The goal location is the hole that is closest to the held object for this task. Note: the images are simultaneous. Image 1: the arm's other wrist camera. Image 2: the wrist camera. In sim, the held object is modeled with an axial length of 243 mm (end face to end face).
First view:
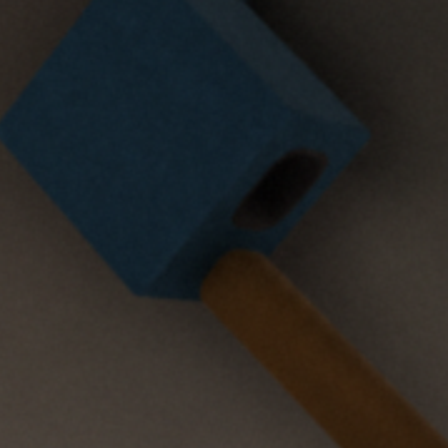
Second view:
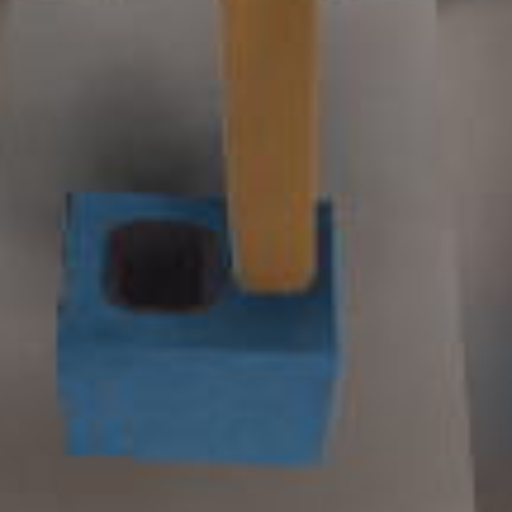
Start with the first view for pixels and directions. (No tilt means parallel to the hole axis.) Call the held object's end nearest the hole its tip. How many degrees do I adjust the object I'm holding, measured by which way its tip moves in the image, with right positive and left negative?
2°

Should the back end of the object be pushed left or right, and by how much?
Left, 2°

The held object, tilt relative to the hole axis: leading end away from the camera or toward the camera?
Away

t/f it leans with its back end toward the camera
true

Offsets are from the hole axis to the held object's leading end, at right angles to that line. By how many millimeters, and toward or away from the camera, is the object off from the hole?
2.9 mm away from the camera.

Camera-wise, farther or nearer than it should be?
Farther
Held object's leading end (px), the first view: [227, 272]
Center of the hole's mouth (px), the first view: [280, 190]
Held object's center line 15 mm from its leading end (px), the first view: [323, 372]
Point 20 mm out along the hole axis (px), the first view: [414, 333]
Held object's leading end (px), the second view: [273, 264]
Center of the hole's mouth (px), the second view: [160, 266]
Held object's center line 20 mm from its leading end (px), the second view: [270, 158]
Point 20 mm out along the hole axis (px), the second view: [163, 146]
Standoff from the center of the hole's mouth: 1.3 mm
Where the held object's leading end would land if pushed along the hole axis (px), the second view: [273, 271]
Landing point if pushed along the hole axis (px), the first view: [218, 263]
